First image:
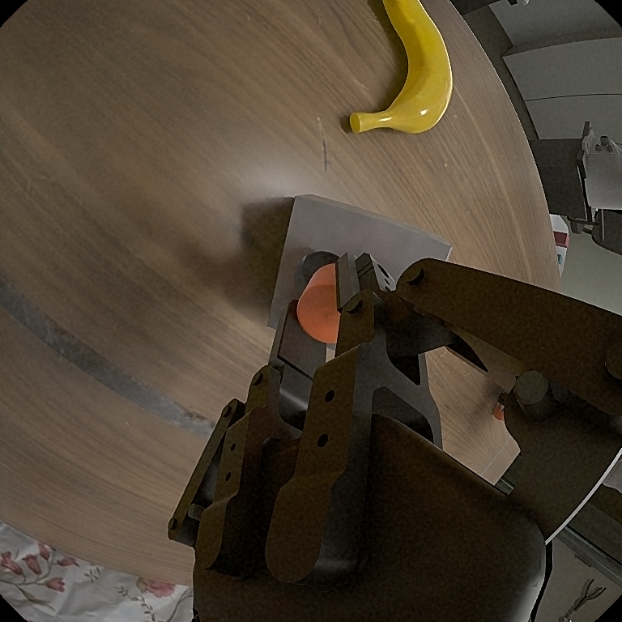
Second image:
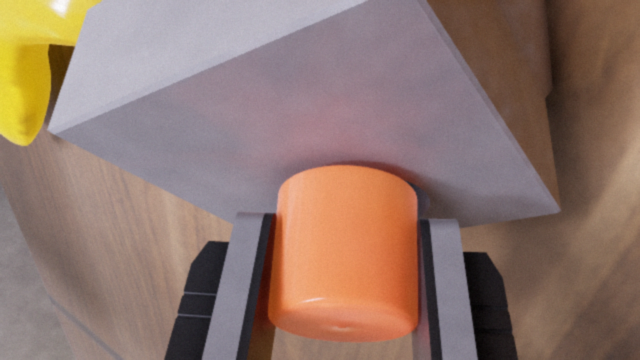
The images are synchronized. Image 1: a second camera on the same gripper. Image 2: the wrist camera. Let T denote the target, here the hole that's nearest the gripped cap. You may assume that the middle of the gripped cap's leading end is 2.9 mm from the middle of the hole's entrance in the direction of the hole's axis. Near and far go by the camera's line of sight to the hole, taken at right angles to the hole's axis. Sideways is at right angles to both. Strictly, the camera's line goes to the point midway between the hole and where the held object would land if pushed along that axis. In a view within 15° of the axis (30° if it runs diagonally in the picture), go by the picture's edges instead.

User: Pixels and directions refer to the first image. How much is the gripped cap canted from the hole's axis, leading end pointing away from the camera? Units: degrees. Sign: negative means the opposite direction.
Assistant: -1

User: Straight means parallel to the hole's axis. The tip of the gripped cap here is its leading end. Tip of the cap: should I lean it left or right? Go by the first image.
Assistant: Right.

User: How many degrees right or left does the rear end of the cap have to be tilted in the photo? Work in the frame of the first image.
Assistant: 3° left.

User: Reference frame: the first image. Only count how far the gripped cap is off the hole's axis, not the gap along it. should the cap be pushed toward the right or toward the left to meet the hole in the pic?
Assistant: toward the left

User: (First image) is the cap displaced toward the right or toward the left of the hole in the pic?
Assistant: toward the right
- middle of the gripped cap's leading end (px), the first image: [337, 291]
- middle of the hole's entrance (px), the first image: [322, 280]
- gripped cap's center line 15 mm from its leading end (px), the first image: [333, 305]
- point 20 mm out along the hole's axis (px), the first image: [312, 295]
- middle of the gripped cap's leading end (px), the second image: [347, 200]
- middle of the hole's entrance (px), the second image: [362, 203]
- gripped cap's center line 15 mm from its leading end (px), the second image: [344, 272]
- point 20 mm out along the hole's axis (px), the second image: [359, 296]
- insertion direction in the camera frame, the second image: [0.06, -0.90, 0.44]
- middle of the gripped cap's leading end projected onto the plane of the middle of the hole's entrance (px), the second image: [347, 186]
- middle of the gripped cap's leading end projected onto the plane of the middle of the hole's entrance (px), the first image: [338, 289]
